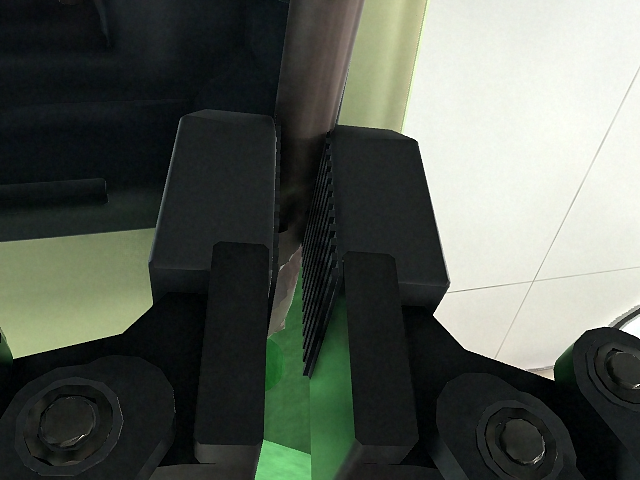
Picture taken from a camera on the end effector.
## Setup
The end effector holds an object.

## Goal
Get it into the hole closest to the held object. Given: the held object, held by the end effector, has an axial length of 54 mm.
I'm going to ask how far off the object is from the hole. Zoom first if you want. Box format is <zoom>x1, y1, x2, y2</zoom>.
<zoom>110, 120, 470, 480</zoom>
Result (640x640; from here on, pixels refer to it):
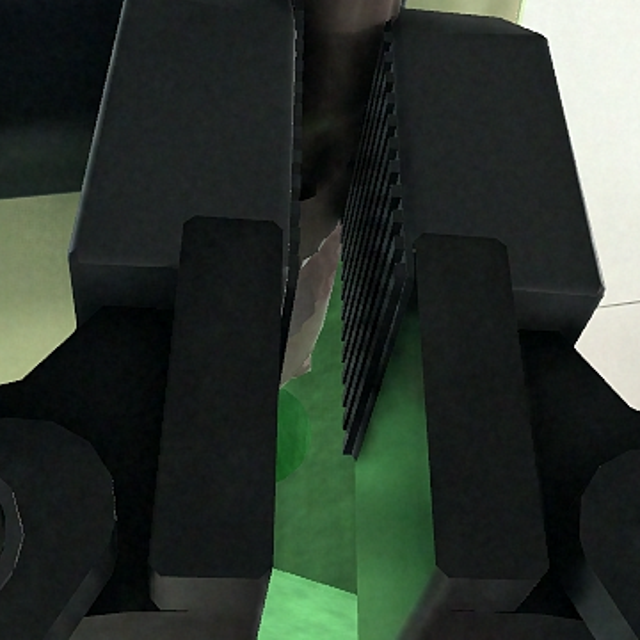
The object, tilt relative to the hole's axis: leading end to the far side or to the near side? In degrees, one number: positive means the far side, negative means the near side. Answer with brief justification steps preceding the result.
Leading end at (274, 377)
30 mm back along its center line: (324, 109)
If it were straight, that would be at (291, 75)
The difference has a component of 29.3 px to the near side
At about 10.89 px/mm, that's 29.3 / 10.89 = 2.7 mm
Its rear end leans asin(2.7 / 30) = 5° that way, so its leading end points to the far side
Answer: 5
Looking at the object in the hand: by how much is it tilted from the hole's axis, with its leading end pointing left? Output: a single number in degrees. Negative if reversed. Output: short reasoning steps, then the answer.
Leading end at (274, 377)
30 mm back along its center line: (324, 109)
If it were straight, that would be at (291, 75)
The difference has a component of 33.5 px right
At about 17.31 px/mm, that's 33.5 / 17.31 = 1.9 mm
Its rear end leans asin(1.9 / 30) = 4° that way, so its leading end points left
Answer: 4
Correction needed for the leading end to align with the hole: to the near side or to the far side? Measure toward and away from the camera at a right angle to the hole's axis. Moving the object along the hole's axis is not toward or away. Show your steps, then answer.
Leading end at (274, 377), hole at (246, 433)
Gap along the axis ≈ 5.3 mm
Pushed straight in, it lands at (271, 415)
Its miss has a component of 17.7 px to the far side
Scale that way ≈ 10.43 px/mm
Offset = 17.7 / 10.43 = 1.7 mm
Answer: Near side
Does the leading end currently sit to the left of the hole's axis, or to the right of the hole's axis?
Right
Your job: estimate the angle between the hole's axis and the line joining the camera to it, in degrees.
33
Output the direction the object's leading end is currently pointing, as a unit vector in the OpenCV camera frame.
[-0.17, 0.63, 0.76]
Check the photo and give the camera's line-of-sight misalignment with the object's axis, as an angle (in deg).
31
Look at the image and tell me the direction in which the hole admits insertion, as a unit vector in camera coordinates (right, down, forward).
[-0.10, 0.70, 0.71]
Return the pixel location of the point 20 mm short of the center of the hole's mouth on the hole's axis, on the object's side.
(250, 269)
